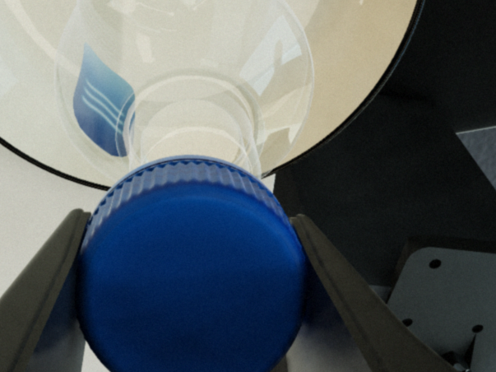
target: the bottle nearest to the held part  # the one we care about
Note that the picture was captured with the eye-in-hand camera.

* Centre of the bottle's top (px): [195, 179]
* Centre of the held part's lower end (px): [188, 257]
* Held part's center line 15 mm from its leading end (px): [192, 295]
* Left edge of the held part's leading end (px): [83, 268]
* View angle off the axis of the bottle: 35 deg
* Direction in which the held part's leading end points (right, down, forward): [-0.07, -0.24, 0.97]
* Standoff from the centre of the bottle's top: 34.9 mm
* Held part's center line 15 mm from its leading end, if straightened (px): [194, 329]
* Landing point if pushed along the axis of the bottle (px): [179, 138]
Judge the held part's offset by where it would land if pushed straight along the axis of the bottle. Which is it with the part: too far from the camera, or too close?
Too close to the camera, 9.9 mm.
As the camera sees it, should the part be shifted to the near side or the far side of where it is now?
the far side
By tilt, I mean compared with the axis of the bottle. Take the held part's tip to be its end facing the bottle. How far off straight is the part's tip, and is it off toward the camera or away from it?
21°, away from the camera
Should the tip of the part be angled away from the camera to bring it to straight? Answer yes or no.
no
